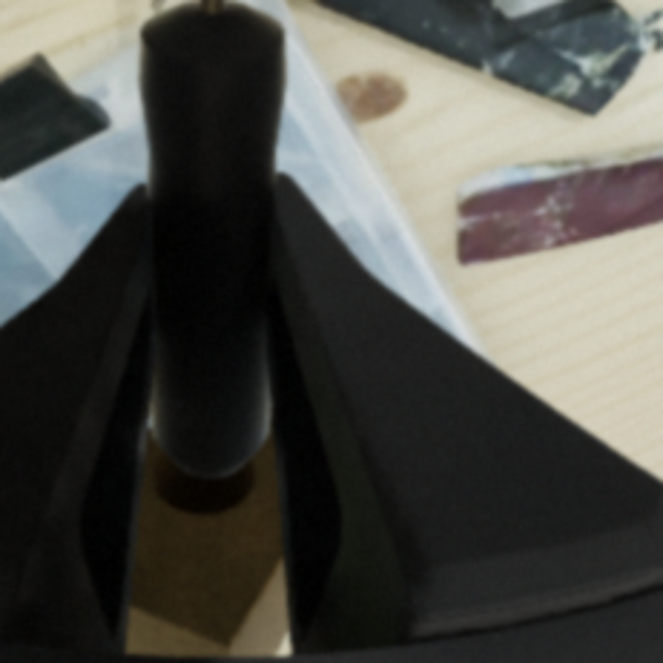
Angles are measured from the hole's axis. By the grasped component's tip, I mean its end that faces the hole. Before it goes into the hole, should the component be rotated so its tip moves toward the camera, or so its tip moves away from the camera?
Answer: It should be rotated so its tip moves toward the camera.
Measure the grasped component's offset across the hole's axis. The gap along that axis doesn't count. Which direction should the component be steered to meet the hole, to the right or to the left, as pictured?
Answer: It should be steered to the left.
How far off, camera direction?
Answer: 11.1 mm too close to the camera.
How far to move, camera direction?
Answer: 11.1 mm away from the camera.
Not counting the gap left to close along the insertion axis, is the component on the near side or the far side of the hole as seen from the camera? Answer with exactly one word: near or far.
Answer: near
